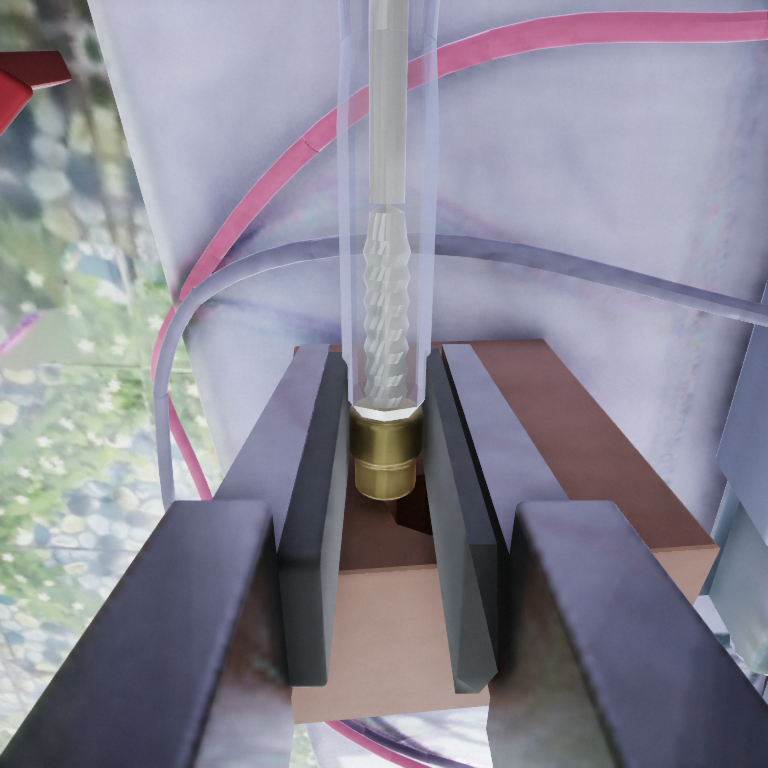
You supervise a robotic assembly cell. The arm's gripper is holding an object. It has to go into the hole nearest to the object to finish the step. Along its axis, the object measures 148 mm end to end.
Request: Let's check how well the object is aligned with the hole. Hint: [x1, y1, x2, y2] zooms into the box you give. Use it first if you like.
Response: [260, 260, 600, 600]
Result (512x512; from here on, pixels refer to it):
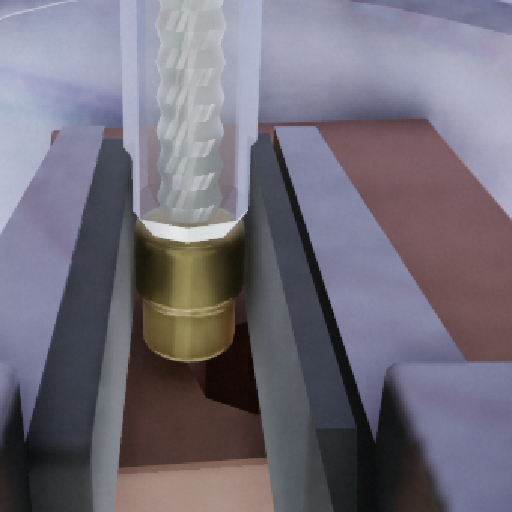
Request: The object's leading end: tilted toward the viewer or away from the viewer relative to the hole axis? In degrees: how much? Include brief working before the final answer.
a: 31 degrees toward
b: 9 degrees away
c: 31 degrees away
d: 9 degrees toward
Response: Leading end at (188, 343)
30 mm back along its center line: (190, 49)
If it were straight, that would be at (193, 64)
The difference has a component of 19.4 px away from the viewer
At about 4.27 px/mm, that's 19.4 / 4.27 = 4.5 mm
Its rear end leans asin(4.5 / 30) = 9° that way, so its leading end points toward the viewer
Answer: d
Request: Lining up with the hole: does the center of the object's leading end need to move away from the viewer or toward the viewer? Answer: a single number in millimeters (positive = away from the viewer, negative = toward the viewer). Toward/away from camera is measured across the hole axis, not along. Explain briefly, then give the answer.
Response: Leading end at (188, 343), hole at (253, 364)
Gap along the axis ≈ 2.3 mm
Pushed straight in, it lands at (188, 360)
Its miss has a component of 0.5 px away from the viewer
Scale that way ≈ 6.75 px/mm
Offset = 0.5 / 6.75 = 0.1 mm
Answer: -0.1
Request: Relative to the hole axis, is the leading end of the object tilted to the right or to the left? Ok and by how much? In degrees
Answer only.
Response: 1 degree right
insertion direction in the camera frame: [-0.01, 0.86, 0.50]
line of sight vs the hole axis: 47 degrees
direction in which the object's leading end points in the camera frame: [0.00, 0.93, 0.36]
